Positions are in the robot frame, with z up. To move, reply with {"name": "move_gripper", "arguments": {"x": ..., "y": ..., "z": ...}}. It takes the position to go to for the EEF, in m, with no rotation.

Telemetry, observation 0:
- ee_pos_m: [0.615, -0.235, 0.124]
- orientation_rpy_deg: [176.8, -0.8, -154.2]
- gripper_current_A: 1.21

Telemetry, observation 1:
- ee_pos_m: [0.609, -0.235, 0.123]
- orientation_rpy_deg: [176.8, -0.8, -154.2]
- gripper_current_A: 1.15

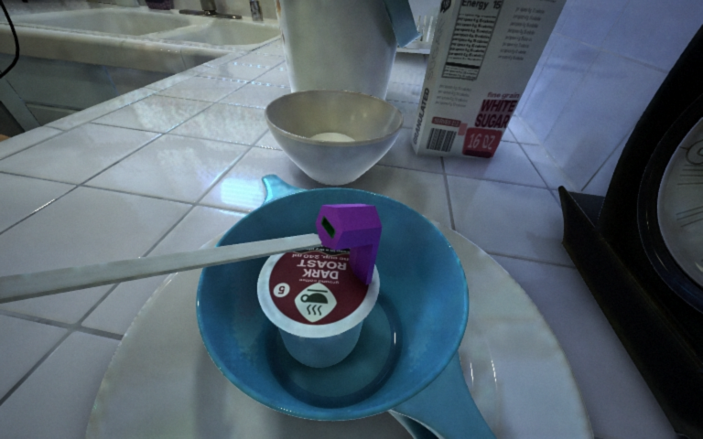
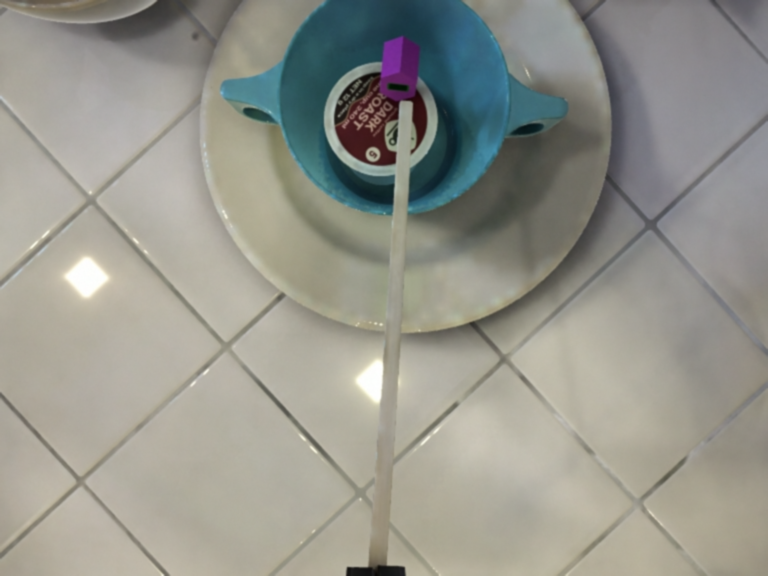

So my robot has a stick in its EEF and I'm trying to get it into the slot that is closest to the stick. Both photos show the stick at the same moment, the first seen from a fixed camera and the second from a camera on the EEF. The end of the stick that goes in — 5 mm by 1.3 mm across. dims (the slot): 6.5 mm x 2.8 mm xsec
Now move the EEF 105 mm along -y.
{"name": "move_gripper", "arguments": {"x": 0.609, "y": -0.340, "z": 0.123}}
